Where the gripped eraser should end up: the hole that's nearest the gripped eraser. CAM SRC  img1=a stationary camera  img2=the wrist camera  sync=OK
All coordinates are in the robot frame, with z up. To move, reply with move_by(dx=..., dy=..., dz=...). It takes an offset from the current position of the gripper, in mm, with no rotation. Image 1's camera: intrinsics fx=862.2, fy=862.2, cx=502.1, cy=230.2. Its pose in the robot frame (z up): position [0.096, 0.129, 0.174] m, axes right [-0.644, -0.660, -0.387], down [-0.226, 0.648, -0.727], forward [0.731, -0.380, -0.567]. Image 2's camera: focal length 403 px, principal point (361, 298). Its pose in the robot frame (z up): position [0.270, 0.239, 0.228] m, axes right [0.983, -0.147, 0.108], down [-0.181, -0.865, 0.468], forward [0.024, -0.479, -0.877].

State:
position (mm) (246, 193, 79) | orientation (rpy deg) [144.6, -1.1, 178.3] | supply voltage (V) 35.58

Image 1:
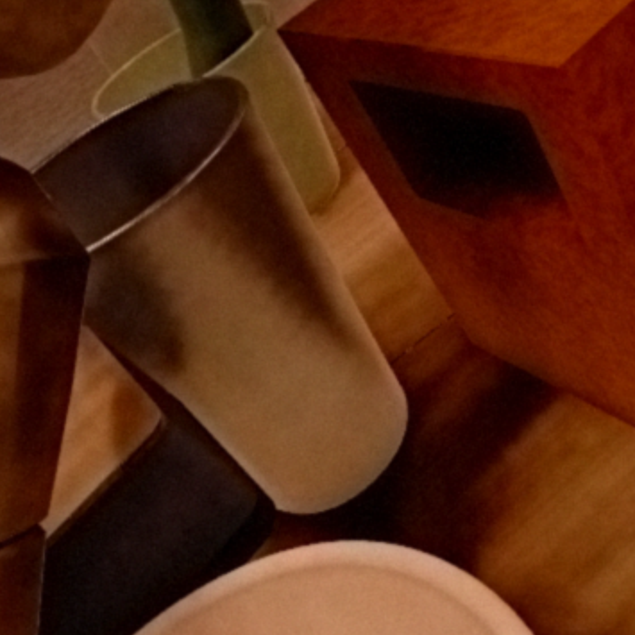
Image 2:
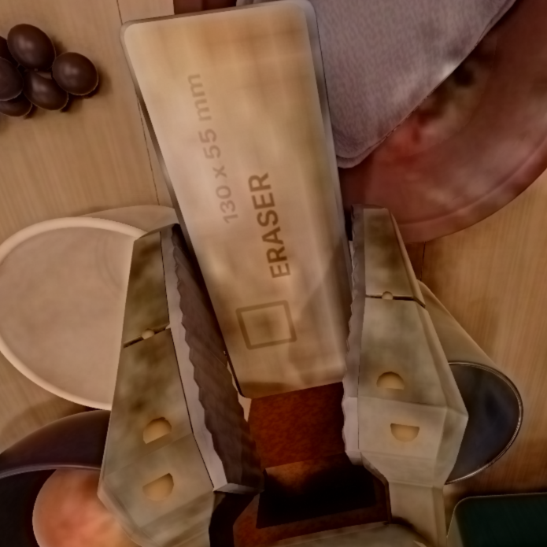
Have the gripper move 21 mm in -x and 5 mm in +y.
move_by(dx=-21, dy=5, dz=0)

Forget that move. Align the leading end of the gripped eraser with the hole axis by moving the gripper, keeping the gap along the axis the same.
move_by(dx=-11, dy=0, dz=5)
